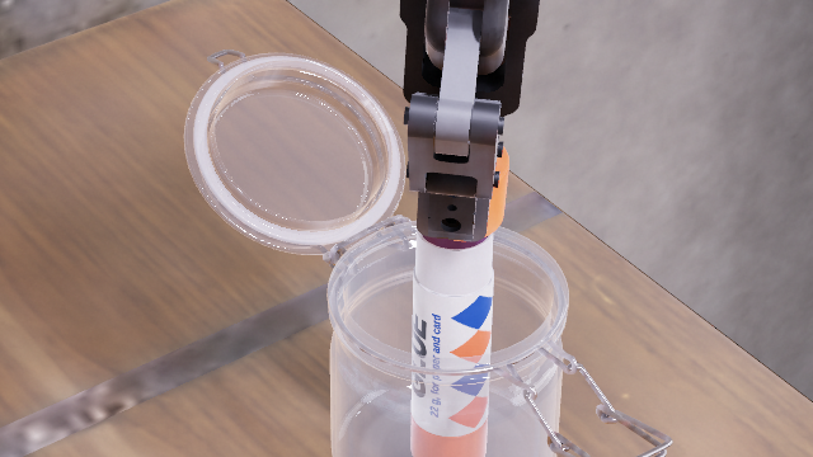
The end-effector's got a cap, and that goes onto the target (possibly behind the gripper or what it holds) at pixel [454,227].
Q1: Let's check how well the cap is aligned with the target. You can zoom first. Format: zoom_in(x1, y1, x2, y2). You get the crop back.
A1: zoom_in(390, 140, 550, 300)
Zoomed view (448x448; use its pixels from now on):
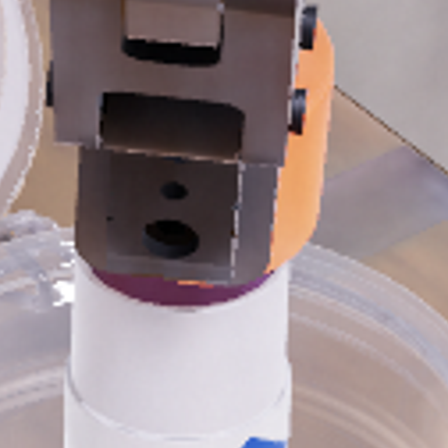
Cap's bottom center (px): (201, 197)
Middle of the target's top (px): (181, 246)
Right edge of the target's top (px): (290, 249)
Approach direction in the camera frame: [-0.01, 0.80, 0.60]
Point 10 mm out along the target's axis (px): (183, 176)
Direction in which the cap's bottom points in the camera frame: [-0.05, 0.66, 0.75]
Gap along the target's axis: 7.4 mm
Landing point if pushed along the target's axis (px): (199, 248)

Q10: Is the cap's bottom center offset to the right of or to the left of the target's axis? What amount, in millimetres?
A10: Right, 2.1 mm

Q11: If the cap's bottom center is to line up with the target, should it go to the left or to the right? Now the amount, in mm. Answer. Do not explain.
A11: Left, 2.1 mm

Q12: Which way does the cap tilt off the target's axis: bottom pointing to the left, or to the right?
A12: Left

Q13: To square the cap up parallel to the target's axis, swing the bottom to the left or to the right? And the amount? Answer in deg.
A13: Right, 3 degrees

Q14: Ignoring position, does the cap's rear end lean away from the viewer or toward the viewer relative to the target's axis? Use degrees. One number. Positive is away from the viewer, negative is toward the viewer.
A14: -12

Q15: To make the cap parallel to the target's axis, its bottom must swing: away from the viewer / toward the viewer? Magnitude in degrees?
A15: Toward, 12 degrees
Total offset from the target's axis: 2.1 mm
